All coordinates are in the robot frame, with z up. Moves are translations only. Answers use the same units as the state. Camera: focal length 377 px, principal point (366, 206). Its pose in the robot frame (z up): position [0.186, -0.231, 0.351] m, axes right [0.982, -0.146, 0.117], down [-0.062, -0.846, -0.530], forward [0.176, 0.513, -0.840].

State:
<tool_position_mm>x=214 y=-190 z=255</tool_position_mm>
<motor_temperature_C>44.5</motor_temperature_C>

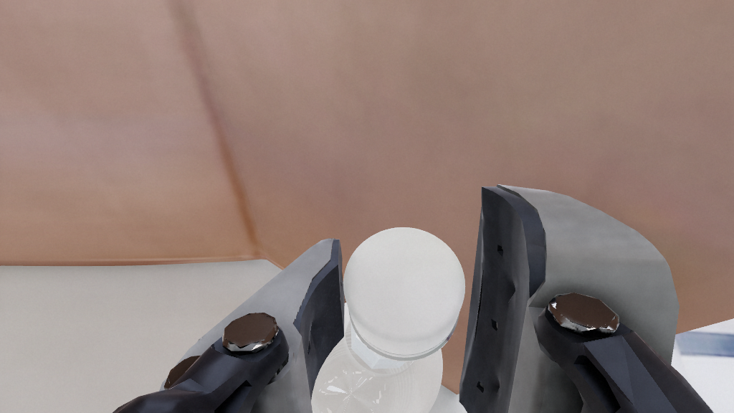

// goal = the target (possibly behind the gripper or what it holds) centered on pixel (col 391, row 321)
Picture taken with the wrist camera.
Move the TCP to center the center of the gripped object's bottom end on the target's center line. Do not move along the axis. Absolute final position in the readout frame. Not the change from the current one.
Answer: x=214 y=-190 z=255
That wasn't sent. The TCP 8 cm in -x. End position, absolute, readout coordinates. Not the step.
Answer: x=134 y=-190 z=255
